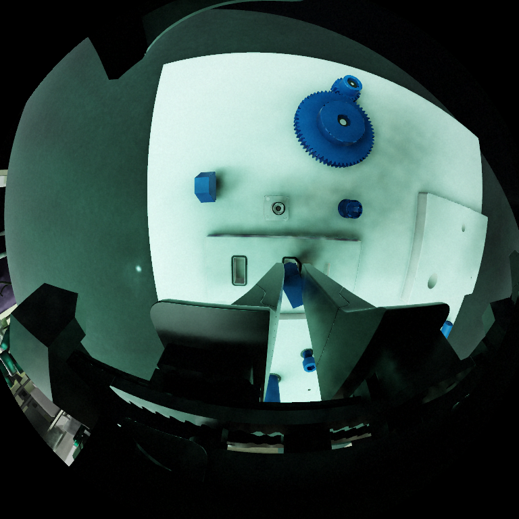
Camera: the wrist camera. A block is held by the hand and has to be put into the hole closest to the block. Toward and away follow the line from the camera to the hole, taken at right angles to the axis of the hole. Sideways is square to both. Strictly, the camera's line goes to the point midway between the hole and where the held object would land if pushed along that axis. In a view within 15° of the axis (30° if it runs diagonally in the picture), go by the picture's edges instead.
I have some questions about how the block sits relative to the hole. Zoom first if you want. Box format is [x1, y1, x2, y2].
[230, 230, 330, 330]
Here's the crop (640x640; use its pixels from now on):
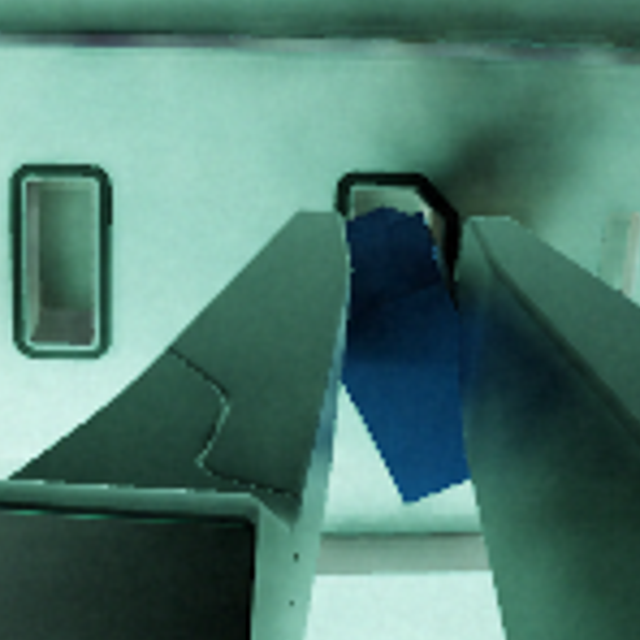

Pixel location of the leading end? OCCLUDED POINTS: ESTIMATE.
(397, 274)

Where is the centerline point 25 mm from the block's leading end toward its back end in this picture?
(422, 392)

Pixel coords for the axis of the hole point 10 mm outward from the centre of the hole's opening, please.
(408, 302)

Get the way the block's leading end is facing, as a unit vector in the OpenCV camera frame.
[0.06, -0.37, 0.93]

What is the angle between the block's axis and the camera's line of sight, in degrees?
27 deg

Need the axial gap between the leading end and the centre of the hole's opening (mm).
2.9 mm

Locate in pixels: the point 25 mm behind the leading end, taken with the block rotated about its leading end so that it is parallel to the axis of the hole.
(441, 368)

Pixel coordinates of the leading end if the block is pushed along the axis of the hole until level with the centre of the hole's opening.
(393, 265)

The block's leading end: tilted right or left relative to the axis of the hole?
right

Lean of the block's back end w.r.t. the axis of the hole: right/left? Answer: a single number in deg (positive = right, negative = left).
-6

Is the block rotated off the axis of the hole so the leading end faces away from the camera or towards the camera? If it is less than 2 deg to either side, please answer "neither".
towards

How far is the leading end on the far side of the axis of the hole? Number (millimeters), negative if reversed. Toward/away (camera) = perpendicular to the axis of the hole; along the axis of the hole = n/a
-0.5

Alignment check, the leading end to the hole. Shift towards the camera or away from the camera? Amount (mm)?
away, 0.5 mm
